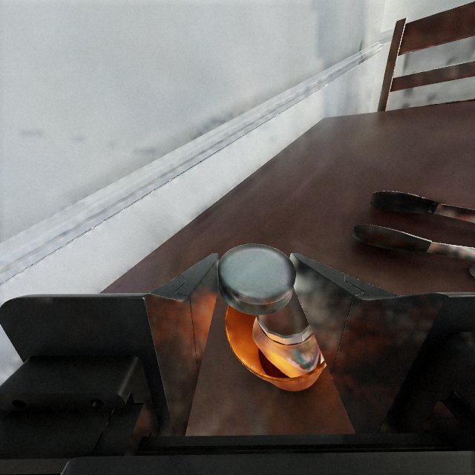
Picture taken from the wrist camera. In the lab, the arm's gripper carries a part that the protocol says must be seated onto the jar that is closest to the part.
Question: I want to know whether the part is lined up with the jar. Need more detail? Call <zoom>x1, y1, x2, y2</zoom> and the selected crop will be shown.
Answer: <zoom>190, 210, 380, 400</zoom>
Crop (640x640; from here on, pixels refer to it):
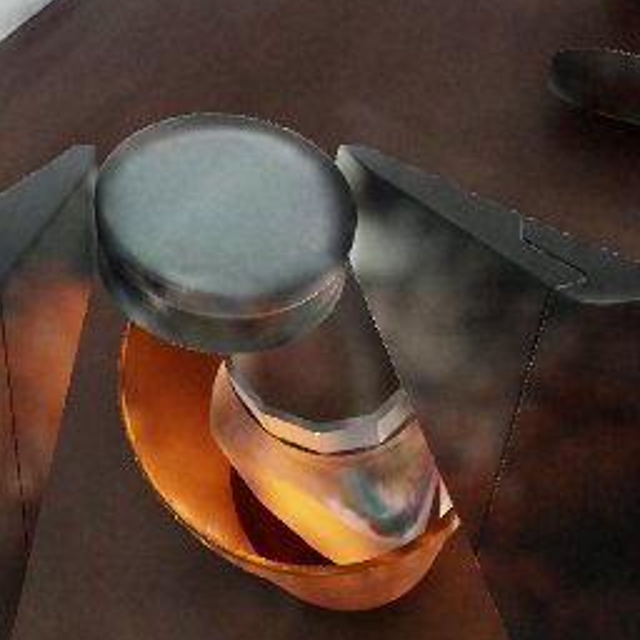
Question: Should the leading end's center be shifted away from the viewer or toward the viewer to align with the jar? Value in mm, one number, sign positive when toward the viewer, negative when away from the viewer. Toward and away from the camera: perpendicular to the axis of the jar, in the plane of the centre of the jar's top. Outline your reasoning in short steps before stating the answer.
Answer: Leading end at [218, 243], jar at [317, 324]
Gap along the axis ≈ 17.9 mm
Pushed straight on, it lands at [238, 297]
Its miss has a component of 47.0 px away from the viewer
Scale that way ≈ 5.14 px/mm
Offset = 47.0 / 5.14 = 9.1 mm
Final answer: 9.1
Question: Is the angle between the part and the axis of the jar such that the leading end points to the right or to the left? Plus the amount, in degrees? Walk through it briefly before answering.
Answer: Leading end at [218, 243]
10 mm back along its center line: [222, 200]
If it were straight, that would be at [205, 208]
The difference has a component of 18.5 px to the right
At about 6.21 px/mm, that's 18.5 / 6.21 = 3.0 mm
Its upper end leans asin(3.0 / 10) = 17° that way, so its leading end points to the left
Final answer: Left, 17°
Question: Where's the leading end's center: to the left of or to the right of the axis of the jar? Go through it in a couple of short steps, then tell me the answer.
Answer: Leading end at [218, 243], jar at [317, 324]
Gap along the axis ≈ 17.9 mm
Pushed straight on, it lands at [238, 297]
Its miss has a component of 67.8 px to the left
Scale that way ≈ 5.5 px/mm
Offset = 67.8 / 5.5 = 12.3 mm
Final answer: Left
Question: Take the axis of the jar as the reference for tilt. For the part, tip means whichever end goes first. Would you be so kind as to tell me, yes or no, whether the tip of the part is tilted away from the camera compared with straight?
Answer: No
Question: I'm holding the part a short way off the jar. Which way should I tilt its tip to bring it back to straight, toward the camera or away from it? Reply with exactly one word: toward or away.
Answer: away
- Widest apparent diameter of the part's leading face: 253 px
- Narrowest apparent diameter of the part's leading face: 190 px
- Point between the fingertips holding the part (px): [204, 175]
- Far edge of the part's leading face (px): [196, 163]
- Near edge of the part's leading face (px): [249, 355]
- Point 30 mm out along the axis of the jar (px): [295, 225]
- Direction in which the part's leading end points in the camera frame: [-0.01, 0.83, 0.56]
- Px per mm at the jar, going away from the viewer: 5.5
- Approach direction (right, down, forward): [0.27, 0.72, 0.64]
